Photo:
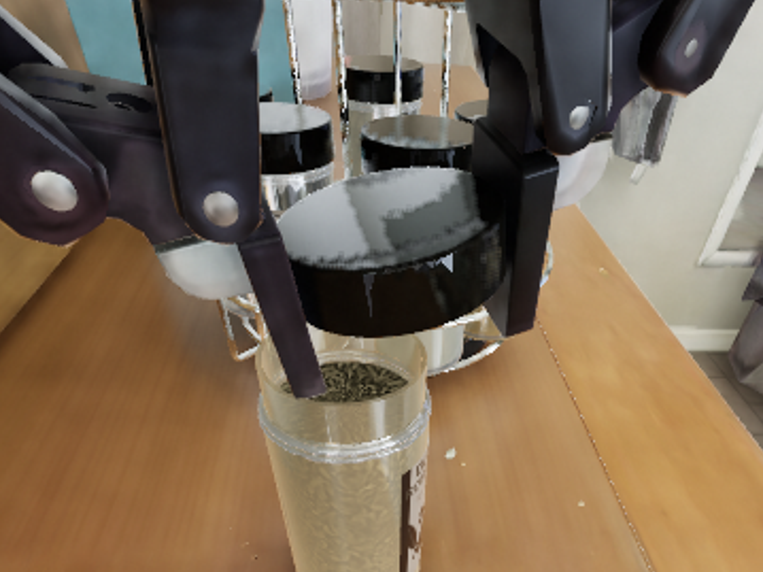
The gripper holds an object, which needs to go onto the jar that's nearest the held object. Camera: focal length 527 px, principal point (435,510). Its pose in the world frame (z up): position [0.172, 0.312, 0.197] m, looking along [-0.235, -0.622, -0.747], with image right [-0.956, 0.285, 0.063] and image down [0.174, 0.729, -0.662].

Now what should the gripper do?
Swing the object's top 11 degrees right, pivoting on its leading end. Move the object 12.5 mm left and 1.6 mm away from the camera. Then slide it straight on.

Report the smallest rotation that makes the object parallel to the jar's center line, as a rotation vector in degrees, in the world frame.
[-1, -11, 0]

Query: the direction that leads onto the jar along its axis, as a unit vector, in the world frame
[0.00, 0.00, -1.00]

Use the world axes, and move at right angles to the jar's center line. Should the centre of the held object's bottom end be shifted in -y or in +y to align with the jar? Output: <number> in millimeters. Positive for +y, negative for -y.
-3.9

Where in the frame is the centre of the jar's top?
(342,354)

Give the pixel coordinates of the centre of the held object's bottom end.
(397,276)

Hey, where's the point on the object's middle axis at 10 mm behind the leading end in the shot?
(388,225)

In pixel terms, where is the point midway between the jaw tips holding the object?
(403,341)

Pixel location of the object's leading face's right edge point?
(504,258)

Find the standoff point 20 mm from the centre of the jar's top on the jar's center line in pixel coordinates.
(336,268)

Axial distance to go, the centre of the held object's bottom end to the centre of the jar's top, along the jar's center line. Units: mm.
19.3 mm

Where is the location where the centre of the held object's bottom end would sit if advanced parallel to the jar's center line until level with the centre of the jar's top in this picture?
(396,358)

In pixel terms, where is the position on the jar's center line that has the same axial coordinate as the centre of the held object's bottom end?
(336,271)
